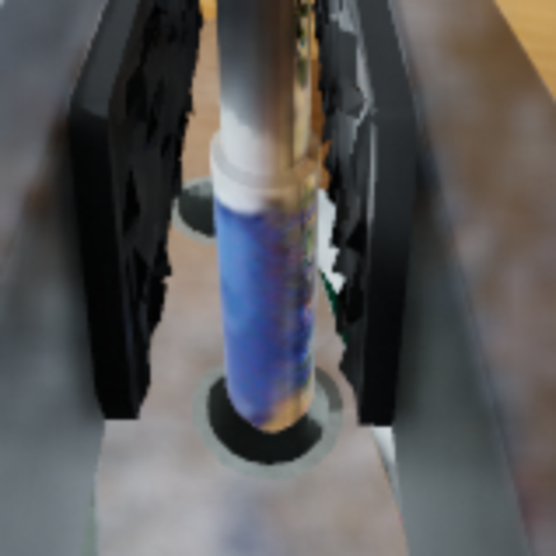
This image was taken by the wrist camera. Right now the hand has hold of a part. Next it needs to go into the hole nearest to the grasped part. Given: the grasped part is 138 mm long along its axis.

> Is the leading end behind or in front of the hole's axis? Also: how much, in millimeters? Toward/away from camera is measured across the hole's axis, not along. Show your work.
Leading end at [270, 405], hole at [266, 408]
Gap along the axis ≈ 4.6 mm
Pushed straight in, it lands at [270, 428]
Its miss has a component of 20.8 px toward the viewer
Scale that way ≈ 5.98 px/mm
Offset = 20.8 / 5.98 = 3.5 mm
So: In front, 3.5 mm
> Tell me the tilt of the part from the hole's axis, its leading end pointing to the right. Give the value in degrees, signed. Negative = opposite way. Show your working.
Leading end at [270, 405]
50 mm back along its center line: [266, 122]
If it were straight, that would be at [269, 100]
The difference has a component of 2.5 px to the left
At about 8.94 px/mm, that's 2.5 / 8.94 = 0.3 mm
Its tail end leans asin(0.3 / 50) = 0° that way
So: 0
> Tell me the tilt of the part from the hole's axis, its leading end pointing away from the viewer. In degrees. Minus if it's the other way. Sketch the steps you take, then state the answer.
Leading end at [270, 405]
50 mm back along its center line: [266, 122]
If it were straight, that would be at [269, 100]
The difference has a component of 21.3 px toward the viewer
At about 4.95 px/mm, that's 21.3 / 4.95 = 4.3 mm
Its tail end leans asin(4.3 / 50) = 5° that way, so its leading end points away from the viewer
So: 5
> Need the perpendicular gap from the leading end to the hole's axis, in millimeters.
3.5 mm
